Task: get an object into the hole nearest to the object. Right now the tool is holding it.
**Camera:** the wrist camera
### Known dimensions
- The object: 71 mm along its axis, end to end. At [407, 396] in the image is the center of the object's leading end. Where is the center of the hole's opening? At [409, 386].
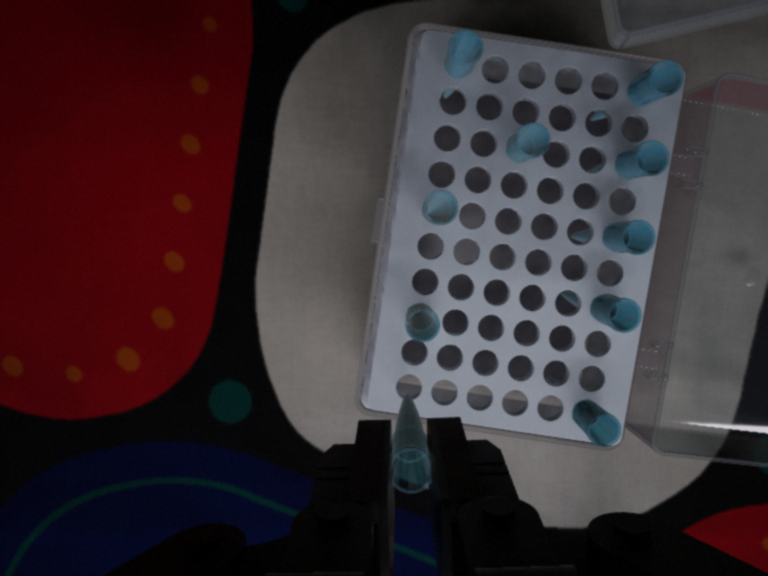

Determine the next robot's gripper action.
Move the object 1.8 mm toward the top of the picture. Then push it straight in.
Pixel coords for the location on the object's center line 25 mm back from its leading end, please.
[408, 415]
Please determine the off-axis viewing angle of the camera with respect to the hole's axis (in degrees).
12
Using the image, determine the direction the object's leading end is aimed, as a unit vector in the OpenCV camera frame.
[0.02, -0.06, 1.00]
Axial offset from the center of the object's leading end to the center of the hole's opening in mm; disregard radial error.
Unclear when looking along the axis: roughly 0 to 8 mm. A side view would help.
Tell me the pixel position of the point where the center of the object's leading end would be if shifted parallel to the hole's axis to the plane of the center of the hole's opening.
[407, 392]
